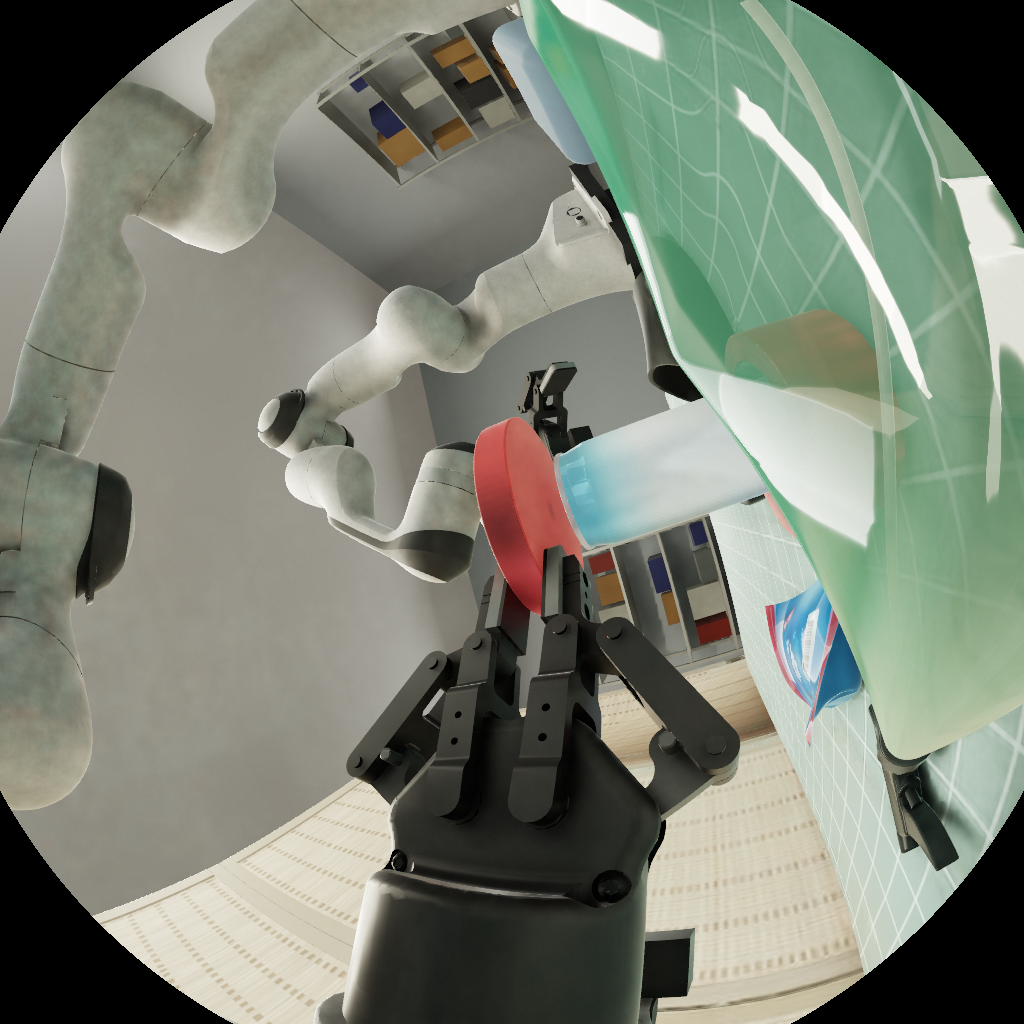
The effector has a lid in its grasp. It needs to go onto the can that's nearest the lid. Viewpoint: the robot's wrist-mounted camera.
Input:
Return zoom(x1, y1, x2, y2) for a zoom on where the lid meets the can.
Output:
zoom(370, 340, 690, 660)
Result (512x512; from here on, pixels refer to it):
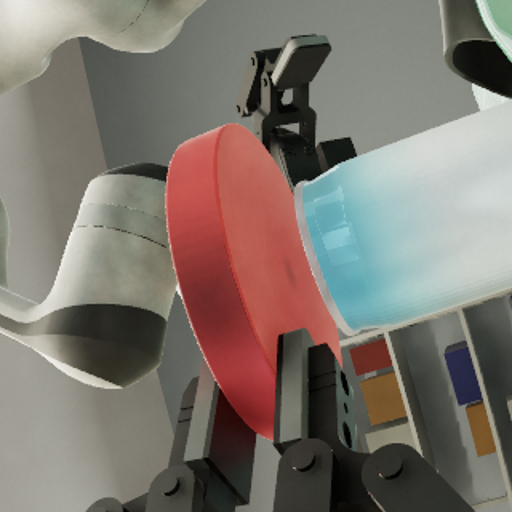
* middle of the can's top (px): (326, 258)
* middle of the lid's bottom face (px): (290, 273)
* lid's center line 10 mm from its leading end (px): (260, 282)
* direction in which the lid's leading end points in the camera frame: [0.89, -0.30, -0.34]
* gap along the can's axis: 11 mm
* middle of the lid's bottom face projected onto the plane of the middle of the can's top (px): (323, 261)
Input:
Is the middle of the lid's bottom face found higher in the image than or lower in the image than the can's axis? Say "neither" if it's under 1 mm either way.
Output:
neither
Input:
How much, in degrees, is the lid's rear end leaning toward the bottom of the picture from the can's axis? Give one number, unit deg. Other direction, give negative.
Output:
-1.0
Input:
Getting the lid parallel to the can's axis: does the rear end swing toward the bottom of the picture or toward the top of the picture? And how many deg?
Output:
1.0° down
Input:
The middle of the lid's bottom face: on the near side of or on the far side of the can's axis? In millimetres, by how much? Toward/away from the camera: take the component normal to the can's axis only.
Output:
Unclear from this view: somewhere between 7 mm to the near side and 4 mm to the far side. I'd look again from closer, or from another side.
